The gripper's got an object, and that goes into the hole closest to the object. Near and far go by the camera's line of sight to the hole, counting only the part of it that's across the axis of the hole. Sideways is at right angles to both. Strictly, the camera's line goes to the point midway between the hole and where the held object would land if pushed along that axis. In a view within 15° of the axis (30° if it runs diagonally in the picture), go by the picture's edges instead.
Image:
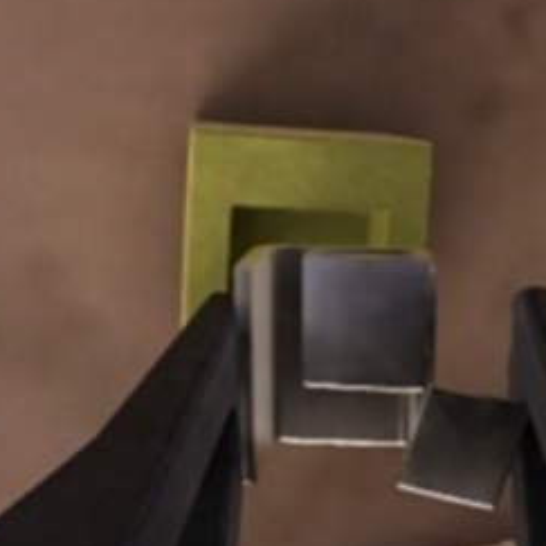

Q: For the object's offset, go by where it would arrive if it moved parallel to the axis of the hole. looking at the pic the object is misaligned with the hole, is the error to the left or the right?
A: to the right
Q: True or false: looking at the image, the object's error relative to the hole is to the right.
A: True
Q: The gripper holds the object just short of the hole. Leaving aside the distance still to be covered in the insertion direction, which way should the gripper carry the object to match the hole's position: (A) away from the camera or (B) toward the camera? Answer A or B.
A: B
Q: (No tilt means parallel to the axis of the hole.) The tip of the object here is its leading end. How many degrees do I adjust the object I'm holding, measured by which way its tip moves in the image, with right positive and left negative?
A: -12°
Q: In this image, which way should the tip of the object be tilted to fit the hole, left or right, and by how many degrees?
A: Left, 12 degrees
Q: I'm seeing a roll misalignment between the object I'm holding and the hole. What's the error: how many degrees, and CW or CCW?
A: 3° CCW
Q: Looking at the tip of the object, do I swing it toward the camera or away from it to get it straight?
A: Toward
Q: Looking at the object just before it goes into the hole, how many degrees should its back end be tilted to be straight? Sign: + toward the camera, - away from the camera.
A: -10°
